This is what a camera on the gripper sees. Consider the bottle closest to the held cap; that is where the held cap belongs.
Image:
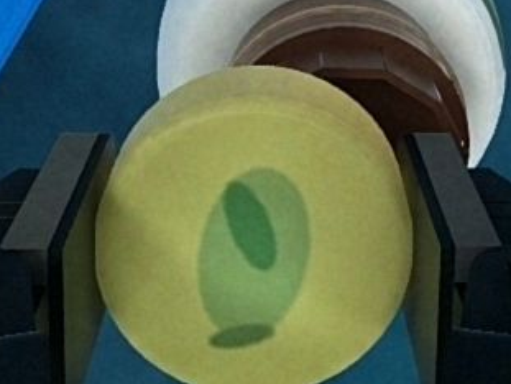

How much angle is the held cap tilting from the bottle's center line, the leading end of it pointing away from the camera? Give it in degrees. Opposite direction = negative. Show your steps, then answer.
Leading end at (257, 202)
10 mm back along its center line: (255, 235)
If it were straight, that would be at (255, 236)
The difference has a component of 0.6 px closer to the camera
At about 7.31 px/mm, that's 0.6 / 7.31 = 0.1 mm
Its rear end leans asin(0.1 / 10) = 1° that way, so its leading end points farther from the camera
=> 1
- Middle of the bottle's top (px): (348, 181)
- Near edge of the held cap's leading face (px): (249, 62)
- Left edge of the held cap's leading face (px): (110, 210)
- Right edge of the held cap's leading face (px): (402, 194)
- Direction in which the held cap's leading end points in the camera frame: [-0.04, -0.17, 0.98]
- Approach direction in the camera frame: [-0.04, -0.18, 0.98]
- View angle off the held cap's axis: 24 degrees
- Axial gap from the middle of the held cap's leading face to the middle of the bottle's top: 3.8 mm
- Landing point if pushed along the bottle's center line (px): (257, 190)
